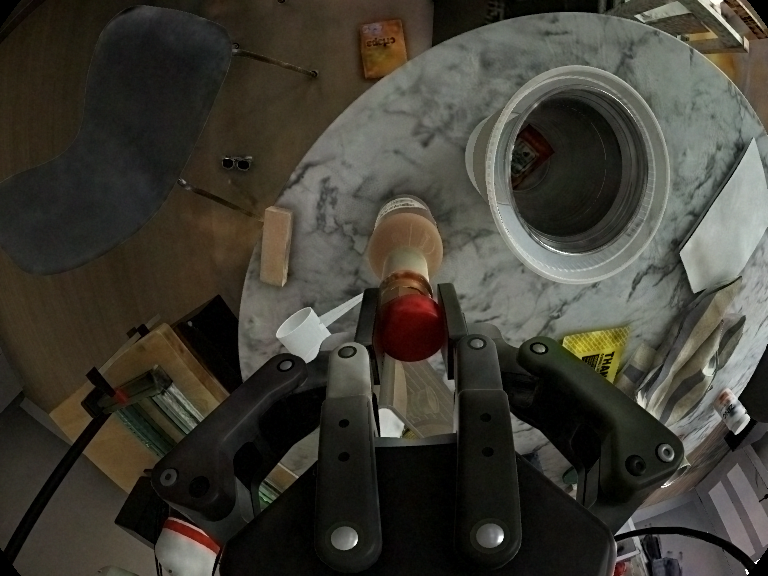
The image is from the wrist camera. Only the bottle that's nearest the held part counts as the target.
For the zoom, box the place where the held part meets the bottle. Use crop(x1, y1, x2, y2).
crop(340, 250, 460, 370)
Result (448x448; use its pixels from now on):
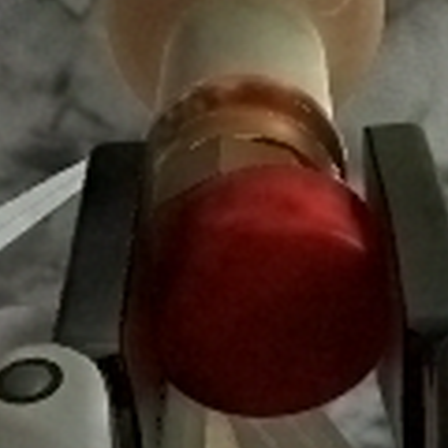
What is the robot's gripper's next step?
Shift the held part 4 mm left. Then push it straight on.
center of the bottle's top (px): (232, 258)
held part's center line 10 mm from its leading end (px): (264, 314)
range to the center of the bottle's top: 13.1 cm
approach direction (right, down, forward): [0.07, -0.44, 0.90]
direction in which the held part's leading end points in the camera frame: [0.08, -0.44, 0.90]
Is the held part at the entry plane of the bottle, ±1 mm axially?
yes
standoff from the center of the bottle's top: 1 mm
